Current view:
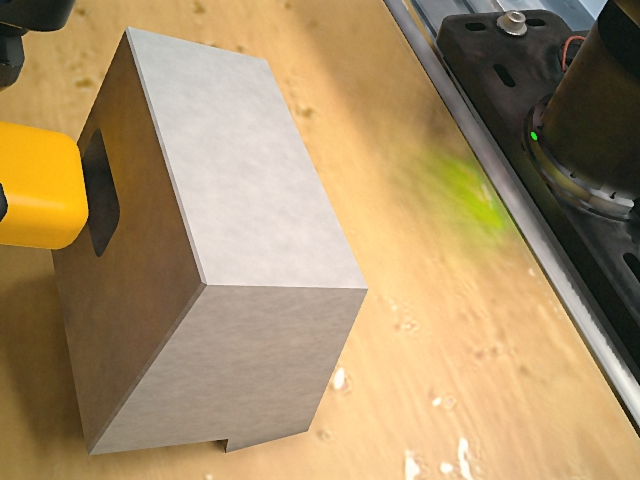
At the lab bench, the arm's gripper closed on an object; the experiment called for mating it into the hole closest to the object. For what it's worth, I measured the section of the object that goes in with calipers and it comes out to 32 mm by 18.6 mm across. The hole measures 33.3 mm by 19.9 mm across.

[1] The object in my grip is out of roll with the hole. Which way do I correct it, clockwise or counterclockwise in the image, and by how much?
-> Counterclockwise, by 4.2°.
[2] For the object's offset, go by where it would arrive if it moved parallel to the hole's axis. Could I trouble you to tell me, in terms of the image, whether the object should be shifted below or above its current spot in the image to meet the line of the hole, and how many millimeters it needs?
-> Above, 1 mm
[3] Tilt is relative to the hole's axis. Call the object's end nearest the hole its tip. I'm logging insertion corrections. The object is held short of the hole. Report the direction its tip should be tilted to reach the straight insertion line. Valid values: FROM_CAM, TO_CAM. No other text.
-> TO_CAM
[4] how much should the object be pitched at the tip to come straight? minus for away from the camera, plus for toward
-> +1.8°
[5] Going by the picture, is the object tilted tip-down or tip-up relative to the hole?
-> tip-down
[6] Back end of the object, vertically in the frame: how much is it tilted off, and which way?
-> 2.9°, up
